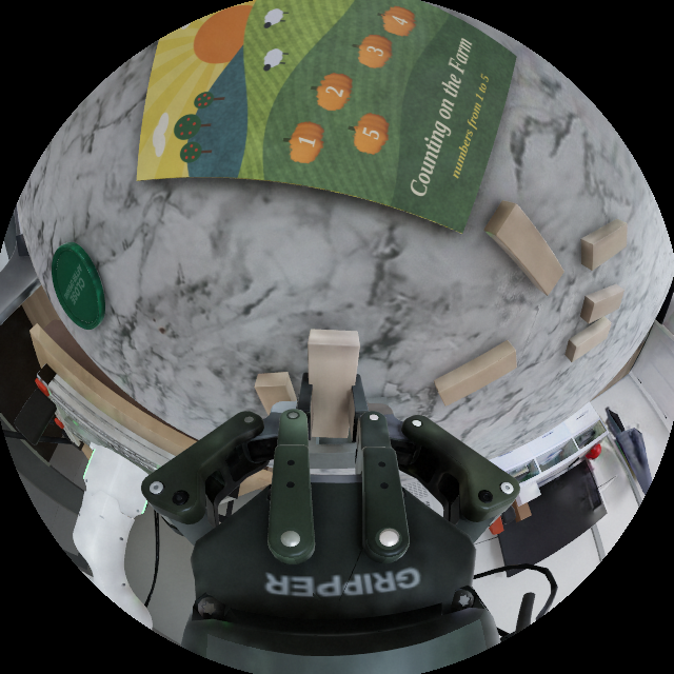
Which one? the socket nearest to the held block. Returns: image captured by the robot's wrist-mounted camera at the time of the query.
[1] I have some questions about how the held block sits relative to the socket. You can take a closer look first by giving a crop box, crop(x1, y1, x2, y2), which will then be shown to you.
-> crop(240, 320, 410, 490)
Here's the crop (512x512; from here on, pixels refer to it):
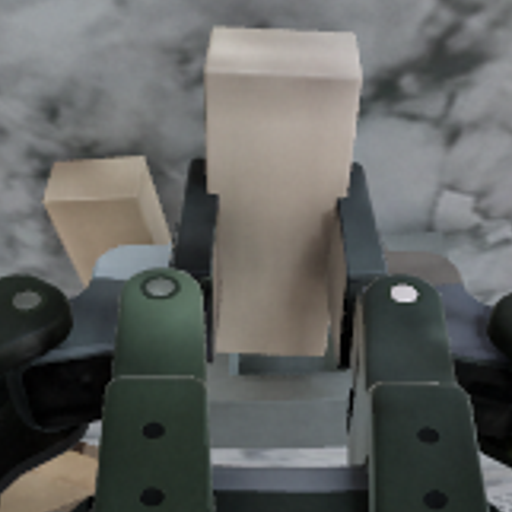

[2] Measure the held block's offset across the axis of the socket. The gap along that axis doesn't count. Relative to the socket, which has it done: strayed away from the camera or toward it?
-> toward

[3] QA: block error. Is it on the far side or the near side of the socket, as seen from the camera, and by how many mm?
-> Near side, 5.7 mm

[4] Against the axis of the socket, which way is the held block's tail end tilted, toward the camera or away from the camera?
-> Away

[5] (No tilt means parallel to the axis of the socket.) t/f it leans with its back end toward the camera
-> false

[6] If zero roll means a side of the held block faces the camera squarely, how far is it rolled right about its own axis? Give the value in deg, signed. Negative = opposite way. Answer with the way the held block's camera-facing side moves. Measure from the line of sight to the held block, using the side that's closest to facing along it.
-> 1

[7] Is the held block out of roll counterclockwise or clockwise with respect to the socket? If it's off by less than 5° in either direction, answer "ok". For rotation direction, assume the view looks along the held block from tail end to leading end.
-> ok

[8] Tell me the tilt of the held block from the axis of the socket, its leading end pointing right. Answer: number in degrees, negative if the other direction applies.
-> -8

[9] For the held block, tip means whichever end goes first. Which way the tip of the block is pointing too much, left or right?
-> It points too much to the left.
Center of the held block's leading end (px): [269, 331]
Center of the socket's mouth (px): [288, 342]
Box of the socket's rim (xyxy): [228, 310, 347, 375]
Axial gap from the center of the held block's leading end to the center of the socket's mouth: 16.0 mm
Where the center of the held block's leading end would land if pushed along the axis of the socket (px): [276, 364]
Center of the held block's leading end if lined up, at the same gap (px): [282, 308]
